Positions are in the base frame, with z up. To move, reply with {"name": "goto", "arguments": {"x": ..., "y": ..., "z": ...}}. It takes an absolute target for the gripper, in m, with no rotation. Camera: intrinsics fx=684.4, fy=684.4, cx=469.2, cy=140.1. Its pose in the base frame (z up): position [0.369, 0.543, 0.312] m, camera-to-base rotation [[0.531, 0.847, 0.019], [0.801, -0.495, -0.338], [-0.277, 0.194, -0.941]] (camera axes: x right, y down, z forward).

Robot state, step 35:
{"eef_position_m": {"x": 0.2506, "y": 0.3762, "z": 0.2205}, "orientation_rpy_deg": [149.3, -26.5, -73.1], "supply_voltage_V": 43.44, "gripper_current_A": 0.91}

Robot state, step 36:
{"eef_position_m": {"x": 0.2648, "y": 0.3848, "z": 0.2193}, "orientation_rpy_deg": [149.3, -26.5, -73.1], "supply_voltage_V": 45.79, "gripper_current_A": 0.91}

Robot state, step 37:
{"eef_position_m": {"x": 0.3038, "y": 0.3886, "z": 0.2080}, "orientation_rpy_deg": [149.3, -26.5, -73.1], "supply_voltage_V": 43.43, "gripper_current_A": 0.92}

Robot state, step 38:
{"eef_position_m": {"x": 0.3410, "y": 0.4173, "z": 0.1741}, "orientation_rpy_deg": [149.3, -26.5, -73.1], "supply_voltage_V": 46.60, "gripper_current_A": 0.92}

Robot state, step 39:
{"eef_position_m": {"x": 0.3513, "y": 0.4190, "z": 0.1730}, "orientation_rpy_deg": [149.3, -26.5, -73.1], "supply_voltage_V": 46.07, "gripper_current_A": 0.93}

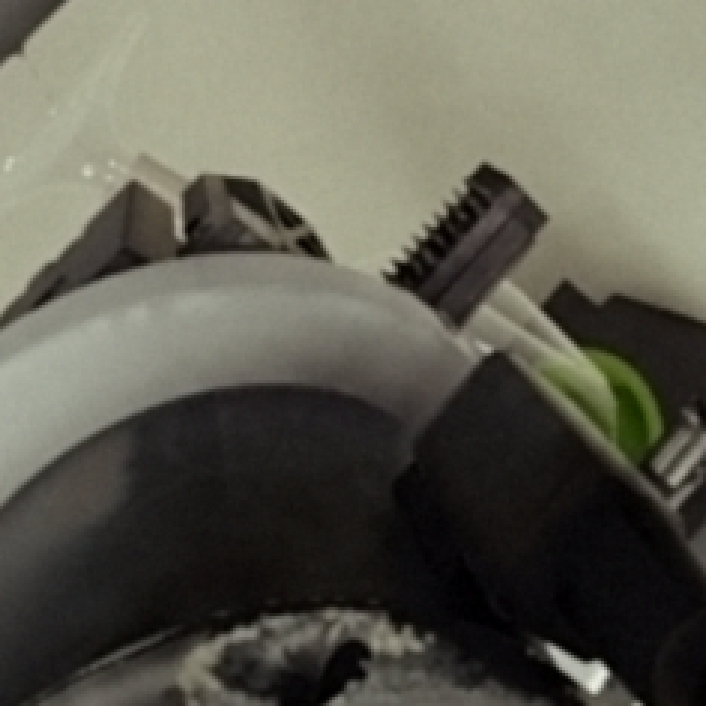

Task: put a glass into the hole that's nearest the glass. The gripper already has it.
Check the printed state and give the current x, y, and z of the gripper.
{"x": 0.3513, "y": 0.4190, "z": 0.1730}

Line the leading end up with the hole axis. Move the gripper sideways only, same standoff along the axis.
{"name": "goto", "arguments": {"x": 0.3516, "y": 0.4196, "z": 0.1734}}
